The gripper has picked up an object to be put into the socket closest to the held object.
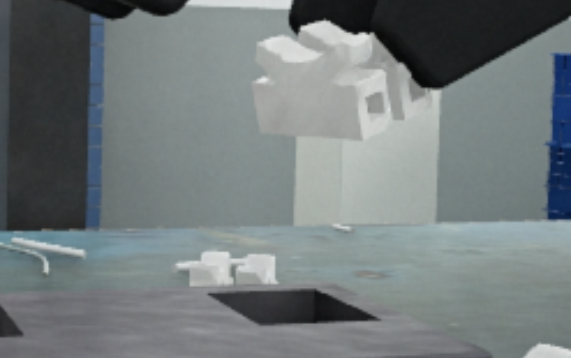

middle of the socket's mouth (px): x=289, y=305
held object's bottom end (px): x=345, y=121
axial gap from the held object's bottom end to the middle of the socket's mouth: 27 mm
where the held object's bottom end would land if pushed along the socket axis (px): x=339, y=302

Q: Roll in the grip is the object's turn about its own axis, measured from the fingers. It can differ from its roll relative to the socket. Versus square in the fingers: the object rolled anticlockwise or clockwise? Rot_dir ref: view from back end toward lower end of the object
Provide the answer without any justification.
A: anticlockwise

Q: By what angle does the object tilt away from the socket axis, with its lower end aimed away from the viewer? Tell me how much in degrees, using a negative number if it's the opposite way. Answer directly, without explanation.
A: 11.3

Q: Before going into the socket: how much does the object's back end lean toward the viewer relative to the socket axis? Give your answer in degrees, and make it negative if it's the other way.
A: 11.3

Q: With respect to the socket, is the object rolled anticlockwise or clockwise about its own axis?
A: anticlockwise

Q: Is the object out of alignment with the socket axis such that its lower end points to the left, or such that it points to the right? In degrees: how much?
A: 10.7° right

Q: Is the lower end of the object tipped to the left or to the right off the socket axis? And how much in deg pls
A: 10.7° right

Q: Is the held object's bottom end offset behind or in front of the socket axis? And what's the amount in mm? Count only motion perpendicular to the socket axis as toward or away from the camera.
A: 5 mm behind

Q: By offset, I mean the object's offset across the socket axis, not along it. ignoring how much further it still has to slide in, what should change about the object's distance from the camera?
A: make it closer
